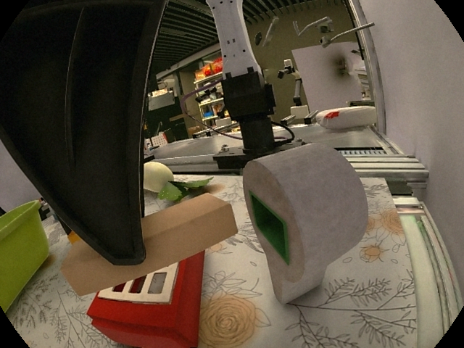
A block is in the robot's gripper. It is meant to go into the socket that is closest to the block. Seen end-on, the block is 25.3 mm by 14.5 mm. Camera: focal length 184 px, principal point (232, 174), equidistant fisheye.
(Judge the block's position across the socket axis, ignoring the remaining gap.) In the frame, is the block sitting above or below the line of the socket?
Above
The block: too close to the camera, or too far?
Too far
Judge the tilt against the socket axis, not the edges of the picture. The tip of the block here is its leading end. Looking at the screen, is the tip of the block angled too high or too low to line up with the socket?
Too high
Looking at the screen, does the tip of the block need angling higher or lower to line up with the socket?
Lower
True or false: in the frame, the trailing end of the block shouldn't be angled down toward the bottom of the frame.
True
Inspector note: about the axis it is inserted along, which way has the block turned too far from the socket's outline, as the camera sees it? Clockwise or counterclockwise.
counterclockwise
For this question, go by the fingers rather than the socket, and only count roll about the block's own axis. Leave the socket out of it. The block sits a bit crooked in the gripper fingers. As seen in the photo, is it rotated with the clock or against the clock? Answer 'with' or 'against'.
with
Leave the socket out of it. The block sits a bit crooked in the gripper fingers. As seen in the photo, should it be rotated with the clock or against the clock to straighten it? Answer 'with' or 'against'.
against
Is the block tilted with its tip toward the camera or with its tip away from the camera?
It's tilted 14° with its tip away from the camera.
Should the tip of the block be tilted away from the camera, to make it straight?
No
